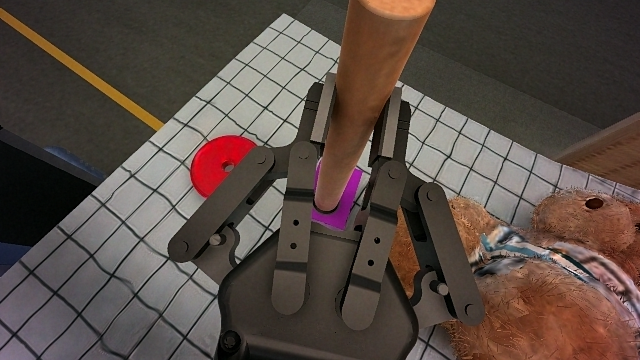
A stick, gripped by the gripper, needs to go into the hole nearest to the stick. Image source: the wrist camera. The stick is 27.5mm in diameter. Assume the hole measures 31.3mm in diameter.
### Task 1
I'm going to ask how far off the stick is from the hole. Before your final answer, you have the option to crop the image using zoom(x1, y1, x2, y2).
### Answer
zoom(270, 150, 370, 250)
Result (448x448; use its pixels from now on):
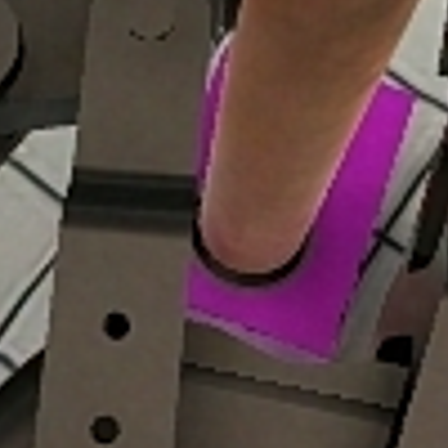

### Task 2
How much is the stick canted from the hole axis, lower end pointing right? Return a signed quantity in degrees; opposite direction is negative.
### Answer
-0.8
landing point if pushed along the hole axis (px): [250, 226]
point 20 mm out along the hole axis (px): [257, 204]

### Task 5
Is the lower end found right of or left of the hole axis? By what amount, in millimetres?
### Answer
0.0 mm
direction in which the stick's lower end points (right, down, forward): [-0.07, 0.36, 0.93]
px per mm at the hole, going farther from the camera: 3.6
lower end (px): [251, 223]

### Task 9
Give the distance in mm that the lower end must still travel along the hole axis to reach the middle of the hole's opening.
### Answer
Hard to tell from this far: probably 0 to 30 mm. A closer look would settle it.
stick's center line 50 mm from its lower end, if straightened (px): [270, 155]
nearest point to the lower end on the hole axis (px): [251, 224]
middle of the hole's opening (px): [250, 228]
